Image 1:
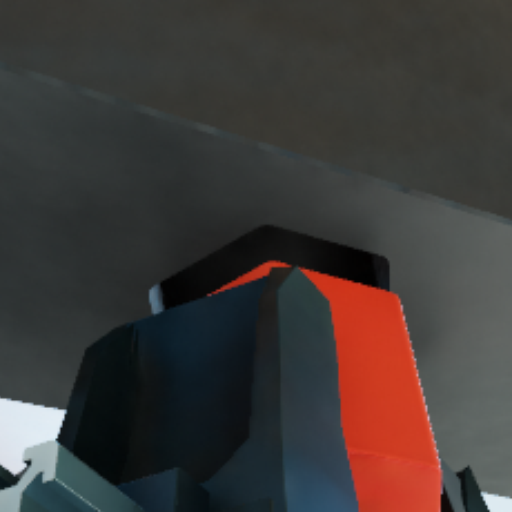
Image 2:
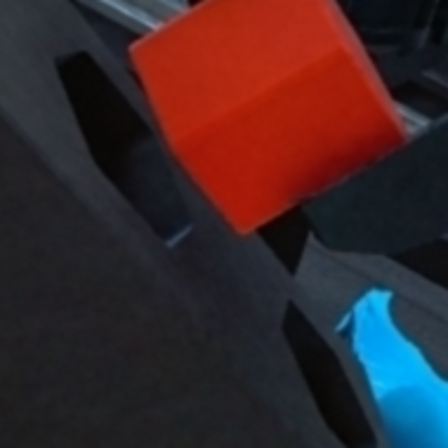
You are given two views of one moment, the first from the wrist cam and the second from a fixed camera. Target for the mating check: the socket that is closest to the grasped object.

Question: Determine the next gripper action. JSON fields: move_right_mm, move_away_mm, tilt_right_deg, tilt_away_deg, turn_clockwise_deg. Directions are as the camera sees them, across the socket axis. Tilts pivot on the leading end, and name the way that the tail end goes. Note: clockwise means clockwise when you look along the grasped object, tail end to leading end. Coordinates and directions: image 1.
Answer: {"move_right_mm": -0.1, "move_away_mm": 4.4, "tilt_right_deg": 0, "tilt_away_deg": 1, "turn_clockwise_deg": 0}
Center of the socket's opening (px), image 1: [275, 321]
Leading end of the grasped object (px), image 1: [281, 358]
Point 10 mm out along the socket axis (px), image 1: [284, 379]
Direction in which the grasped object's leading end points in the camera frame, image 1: [-0.14, -0.75, 0.65]
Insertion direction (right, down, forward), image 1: [-0.13, -0.76, 0.64]
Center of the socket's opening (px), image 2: [126, 144]
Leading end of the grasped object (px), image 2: [195, 133]
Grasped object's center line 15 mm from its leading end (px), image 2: [284, 81]
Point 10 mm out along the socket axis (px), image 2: [183, 110]
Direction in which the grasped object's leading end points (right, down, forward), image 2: [-0.86, 0.50, 0.10]
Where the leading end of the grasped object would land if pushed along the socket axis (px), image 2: [136, 169]
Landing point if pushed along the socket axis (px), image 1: [273, 299]
